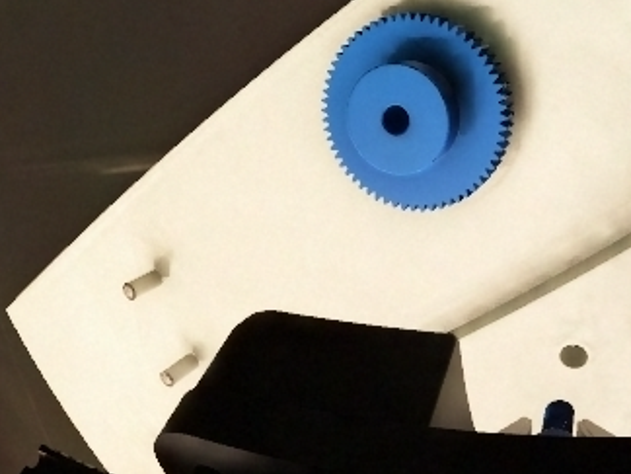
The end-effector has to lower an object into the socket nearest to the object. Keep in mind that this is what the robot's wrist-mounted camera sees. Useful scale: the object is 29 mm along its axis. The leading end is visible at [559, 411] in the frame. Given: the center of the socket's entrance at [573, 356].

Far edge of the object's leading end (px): [556, 423]
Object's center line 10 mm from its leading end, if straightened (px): [554, 432]
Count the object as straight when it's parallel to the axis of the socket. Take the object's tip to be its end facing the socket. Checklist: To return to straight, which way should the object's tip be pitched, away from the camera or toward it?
The tip should be pitched 8° toward the camera.
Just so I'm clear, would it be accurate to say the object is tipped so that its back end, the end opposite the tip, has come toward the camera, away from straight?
Yes
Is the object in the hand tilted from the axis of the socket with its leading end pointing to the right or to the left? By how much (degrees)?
Left, 3°
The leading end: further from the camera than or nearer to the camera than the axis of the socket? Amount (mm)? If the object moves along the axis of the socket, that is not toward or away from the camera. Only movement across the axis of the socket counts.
Further, 1.7 mm
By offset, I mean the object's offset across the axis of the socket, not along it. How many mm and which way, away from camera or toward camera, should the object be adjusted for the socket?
1.7 mm toward the camera.
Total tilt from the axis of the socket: 8°
